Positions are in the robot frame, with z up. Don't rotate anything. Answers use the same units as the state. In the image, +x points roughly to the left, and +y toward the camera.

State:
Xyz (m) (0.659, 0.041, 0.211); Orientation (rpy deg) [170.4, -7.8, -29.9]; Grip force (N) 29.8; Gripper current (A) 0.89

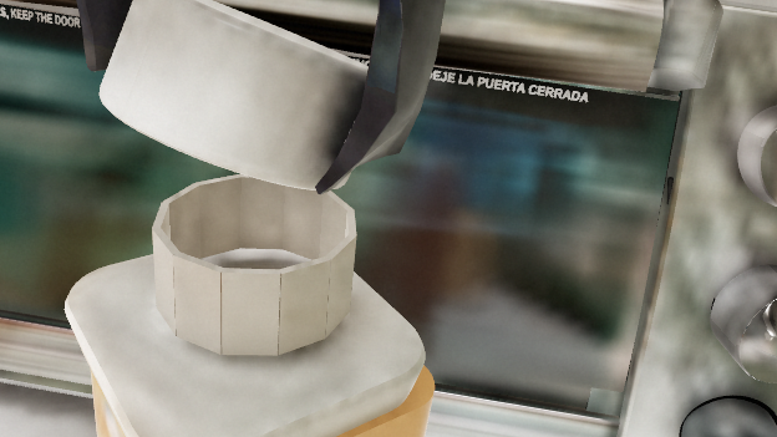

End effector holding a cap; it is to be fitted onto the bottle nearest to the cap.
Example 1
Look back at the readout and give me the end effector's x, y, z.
(0.659, 0.041, 0.211)
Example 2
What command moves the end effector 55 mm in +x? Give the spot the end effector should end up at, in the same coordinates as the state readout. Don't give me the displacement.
(0.714, 0.041, 0.211)
